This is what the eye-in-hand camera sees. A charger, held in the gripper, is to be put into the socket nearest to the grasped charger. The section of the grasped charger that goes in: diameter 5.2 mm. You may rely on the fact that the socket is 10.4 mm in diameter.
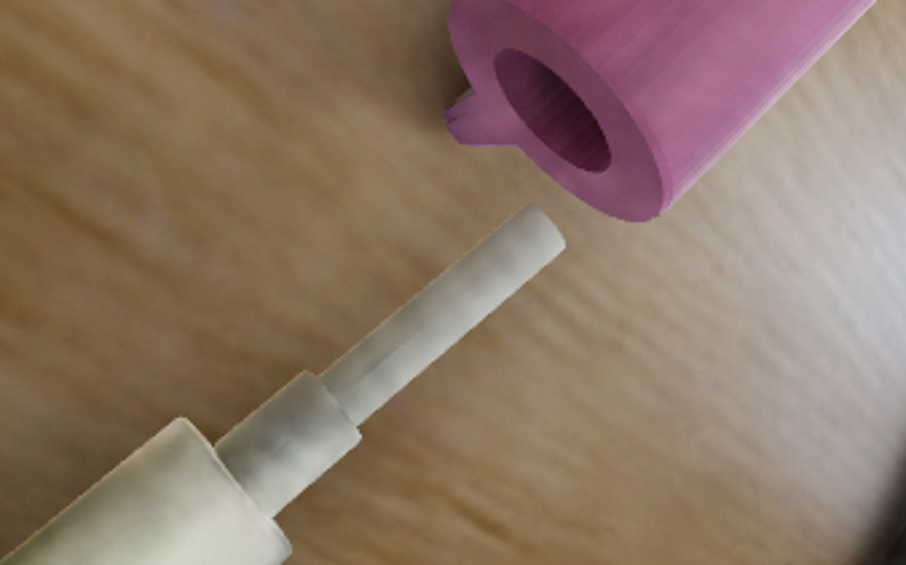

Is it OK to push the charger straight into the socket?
No. Swing the charger's rear end 4 degrees toward the bottom of the picture, pivoting on its leading end. Move the charger 5.0 mm toward the top of the picture. Then guide it straight in.
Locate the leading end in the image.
[545, 226]
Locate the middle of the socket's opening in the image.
[550, 111]
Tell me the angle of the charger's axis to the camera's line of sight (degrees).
74 degrees
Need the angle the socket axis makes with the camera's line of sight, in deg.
69 degrees
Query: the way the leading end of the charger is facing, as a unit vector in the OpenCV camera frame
[0.75, -0.60, 0.29]
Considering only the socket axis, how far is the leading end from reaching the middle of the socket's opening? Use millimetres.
5.8 mm
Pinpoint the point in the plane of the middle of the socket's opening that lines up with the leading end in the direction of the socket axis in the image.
[608, 165]
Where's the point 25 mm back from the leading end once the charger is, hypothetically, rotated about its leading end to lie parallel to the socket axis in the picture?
[234, 524]
